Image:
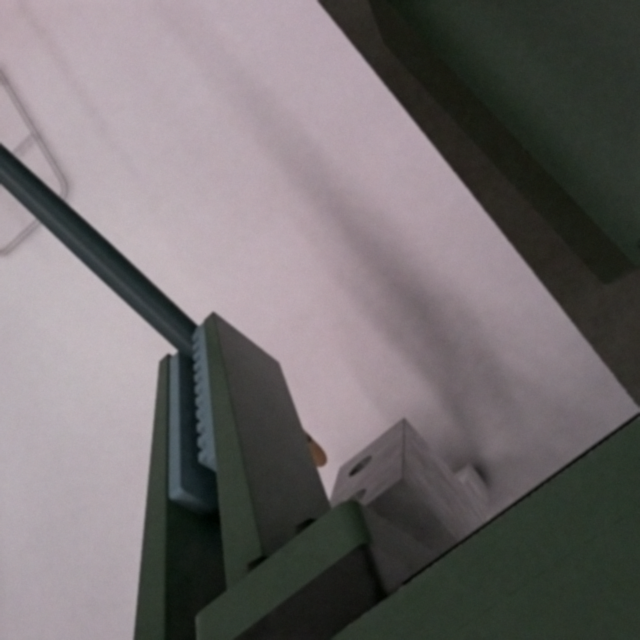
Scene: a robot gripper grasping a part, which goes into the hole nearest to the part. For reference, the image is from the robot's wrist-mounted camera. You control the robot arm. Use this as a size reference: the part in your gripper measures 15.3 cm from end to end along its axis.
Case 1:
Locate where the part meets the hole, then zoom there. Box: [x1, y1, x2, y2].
[280, 430, 380, 530]
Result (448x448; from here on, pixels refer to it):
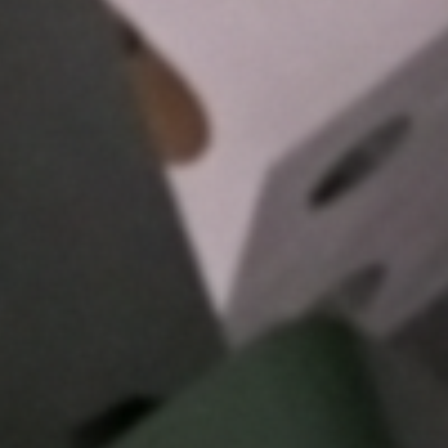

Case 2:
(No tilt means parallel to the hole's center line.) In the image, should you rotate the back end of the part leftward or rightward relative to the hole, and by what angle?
Rightward, 5°

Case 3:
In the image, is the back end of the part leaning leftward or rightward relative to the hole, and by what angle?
Leftward, 5°

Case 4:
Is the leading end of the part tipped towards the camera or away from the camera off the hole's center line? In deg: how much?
14 deg away

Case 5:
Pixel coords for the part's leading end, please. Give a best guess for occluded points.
x=200, y=159

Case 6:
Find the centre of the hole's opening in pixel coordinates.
x=326, y=318

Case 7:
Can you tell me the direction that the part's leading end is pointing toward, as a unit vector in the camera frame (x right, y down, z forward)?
[0.67, 0.69, 0.26]

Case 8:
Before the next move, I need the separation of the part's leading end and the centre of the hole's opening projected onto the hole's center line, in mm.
12.2

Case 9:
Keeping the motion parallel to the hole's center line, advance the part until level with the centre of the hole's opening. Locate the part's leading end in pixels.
x=332, y=311

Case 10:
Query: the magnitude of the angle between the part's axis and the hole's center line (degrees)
15

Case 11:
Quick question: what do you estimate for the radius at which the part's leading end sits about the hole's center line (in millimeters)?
0.6
